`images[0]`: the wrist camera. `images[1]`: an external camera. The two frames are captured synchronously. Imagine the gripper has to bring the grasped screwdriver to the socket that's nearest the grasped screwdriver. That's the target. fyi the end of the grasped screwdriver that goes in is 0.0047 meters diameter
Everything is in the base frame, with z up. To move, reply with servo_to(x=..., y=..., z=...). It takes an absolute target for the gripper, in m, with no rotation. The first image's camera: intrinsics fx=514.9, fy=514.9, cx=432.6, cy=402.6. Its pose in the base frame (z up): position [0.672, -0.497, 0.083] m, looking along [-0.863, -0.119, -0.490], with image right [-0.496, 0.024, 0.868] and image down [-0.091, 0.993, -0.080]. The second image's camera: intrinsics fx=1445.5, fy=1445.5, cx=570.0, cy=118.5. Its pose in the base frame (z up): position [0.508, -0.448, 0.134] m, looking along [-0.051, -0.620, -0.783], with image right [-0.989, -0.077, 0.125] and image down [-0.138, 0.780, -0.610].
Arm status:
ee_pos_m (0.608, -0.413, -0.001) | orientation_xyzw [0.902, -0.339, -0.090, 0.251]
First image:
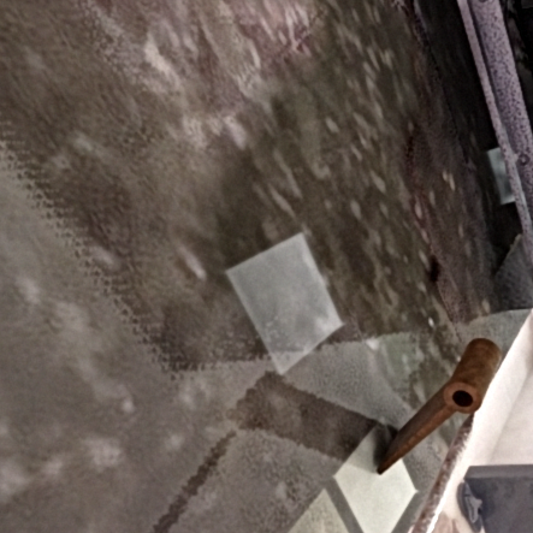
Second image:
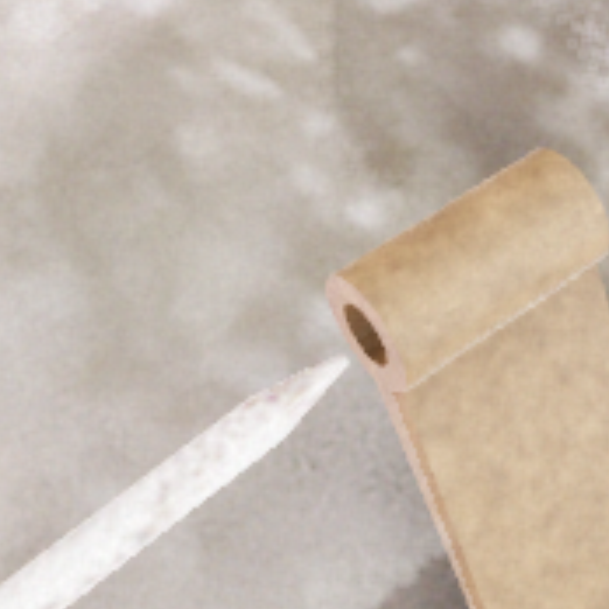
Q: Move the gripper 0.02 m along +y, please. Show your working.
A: Now at (0.608, -0.413, -0.001)
Move by (0.000, 0.020, 0.000)
x: 0.608 + 0.000 = 0.608
y: -0.413 + 0.020 = -0.393
z: -0.001 + 0.000 = -0.001
Answer: servo_to(x=0.608, y=-0.393, z=-0.001)

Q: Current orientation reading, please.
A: [0.902, -0.339, -0.090, 0.251]

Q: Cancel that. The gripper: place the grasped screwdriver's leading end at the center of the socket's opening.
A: servo_to(x=0.607, y=-0.418, z=-0.005)
